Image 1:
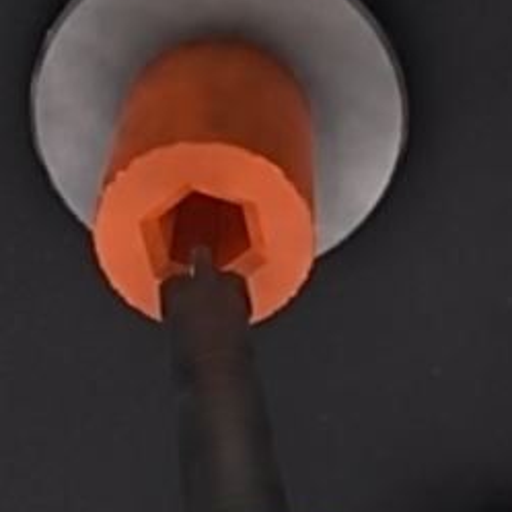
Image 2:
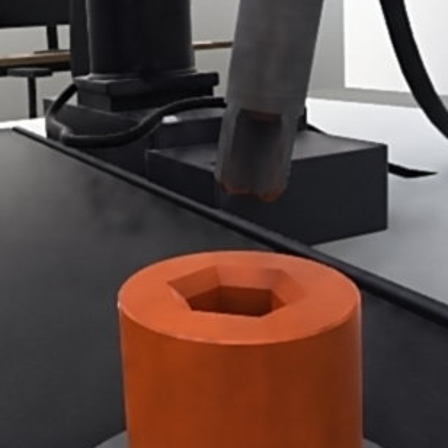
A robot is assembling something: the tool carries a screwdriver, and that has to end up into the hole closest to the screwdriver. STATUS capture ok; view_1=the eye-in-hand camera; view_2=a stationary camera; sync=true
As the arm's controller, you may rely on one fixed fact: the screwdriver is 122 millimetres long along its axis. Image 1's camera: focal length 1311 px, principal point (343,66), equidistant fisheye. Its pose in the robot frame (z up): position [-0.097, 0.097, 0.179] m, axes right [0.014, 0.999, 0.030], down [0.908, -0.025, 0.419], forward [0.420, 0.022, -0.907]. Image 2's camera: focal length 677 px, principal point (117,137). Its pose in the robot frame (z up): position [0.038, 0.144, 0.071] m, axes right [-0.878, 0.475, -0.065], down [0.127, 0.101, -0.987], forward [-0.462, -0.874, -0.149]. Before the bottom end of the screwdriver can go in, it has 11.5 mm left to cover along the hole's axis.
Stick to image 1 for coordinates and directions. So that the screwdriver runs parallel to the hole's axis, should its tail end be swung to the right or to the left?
Left
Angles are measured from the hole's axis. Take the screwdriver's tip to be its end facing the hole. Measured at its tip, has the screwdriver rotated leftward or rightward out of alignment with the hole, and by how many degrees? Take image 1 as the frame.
Leftward, 6°
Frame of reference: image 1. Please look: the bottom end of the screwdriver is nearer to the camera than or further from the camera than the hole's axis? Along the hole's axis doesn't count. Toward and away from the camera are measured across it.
Nearer
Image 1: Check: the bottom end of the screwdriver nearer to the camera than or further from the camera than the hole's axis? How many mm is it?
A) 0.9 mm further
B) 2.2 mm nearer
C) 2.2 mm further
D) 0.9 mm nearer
B
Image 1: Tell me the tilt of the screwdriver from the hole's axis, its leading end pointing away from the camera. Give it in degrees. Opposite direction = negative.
9
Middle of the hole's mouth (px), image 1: (203,241)
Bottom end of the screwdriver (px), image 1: (201,278)
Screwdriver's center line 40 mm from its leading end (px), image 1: (229,470)
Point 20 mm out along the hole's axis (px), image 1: (193,336)
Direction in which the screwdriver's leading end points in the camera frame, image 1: [-0.16, -0.28, 0.95]
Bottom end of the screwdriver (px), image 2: (249,191)
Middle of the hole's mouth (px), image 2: (235,288)
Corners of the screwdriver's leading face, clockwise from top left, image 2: (221,178), (283,190), (280,205), (212,192)
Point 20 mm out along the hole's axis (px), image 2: (228,120)
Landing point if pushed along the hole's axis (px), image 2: (252,285)
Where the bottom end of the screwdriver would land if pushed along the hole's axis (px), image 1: (207,226)
